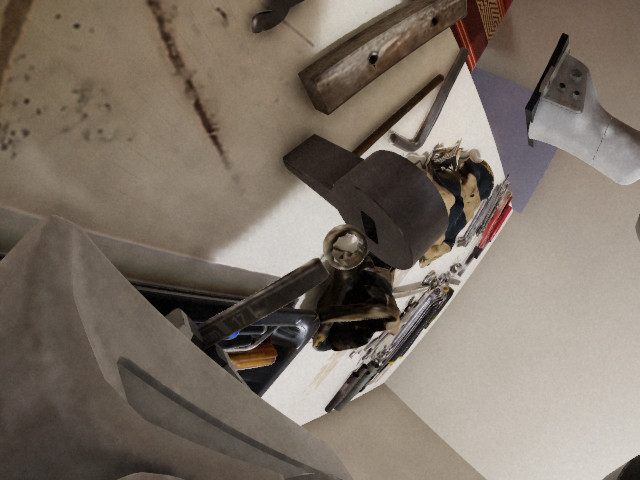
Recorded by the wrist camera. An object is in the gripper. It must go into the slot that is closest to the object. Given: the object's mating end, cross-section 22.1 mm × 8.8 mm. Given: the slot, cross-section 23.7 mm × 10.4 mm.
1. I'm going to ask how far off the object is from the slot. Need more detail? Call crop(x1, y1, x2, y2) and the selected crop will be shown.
crop(170, 180, 390, 400)
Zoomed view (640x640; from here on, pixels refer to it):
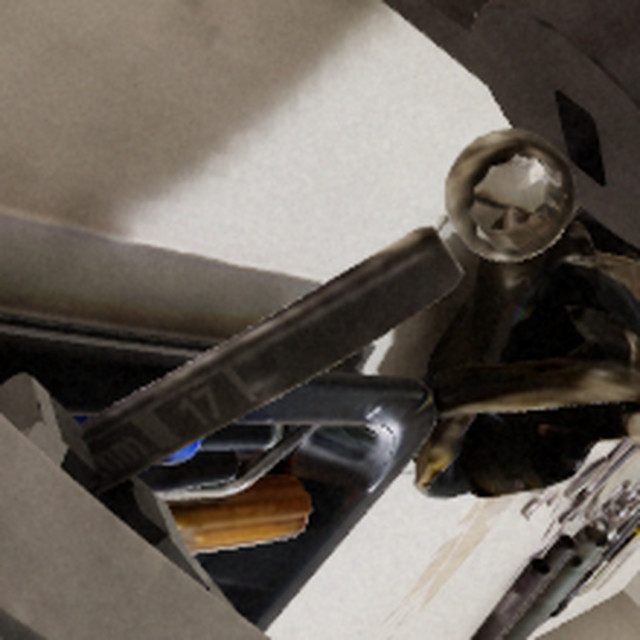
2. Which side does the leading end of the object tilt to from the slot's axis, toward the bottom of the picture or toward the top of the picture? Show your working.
Leading end at [564, 161]
50 mm back along its center line: [313, 314]
If it were straight, that would be at [341, 358]
The difference has a component of 52.5 px toward the top of the picture
At about 6.05 px/mm, that's 52.5 / 6.05 = 8.7 mm
Its back end leans asin(8.7 / 50) = 10° that way, so its leading end points toward the bottom of the picture
=> down
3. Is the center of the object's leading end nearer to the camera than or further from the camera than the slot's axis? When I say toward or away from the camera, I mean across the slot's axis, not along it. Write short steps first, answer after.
Leading end at [564, 161], slot at [581, 140]
Gap along the axis ≈ 6.7 mm
Pushed straight in, it lands at [591, 136]
Its miss has a component of 10.6 px nearer to the camera
Scale that way ≈ 1.92 px/mm
Offset = 10.6 / 1.92 = 5.5 mm
=> nearer
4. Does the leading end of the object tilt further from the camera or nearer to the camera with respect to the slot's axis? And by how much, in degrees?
8 deg nearer
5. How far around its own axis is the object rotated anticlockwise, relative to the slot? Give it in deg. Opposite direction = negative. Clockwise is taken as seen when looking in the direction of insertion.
30
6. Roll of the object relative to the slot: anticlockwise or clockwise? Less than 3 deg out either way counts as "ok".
anticlockwise
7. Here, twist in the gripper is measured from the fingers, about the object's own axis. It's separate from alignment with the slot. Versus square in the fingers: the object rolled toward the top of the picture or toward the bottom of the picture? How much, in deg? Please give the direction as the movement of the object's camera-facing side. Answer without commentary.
10 deg up
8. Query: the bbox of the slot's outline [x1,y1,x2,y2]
[551, 85, 607, 191]
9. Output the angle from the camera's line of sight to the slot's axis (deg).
71
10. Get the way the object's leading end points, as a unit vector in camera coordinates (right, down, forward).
[0.85, -0.52, 0.04]
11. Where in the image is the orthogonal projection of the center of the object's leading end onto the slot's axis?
[554, 164]
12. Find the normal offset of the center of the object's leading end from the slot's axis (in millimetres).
5.6
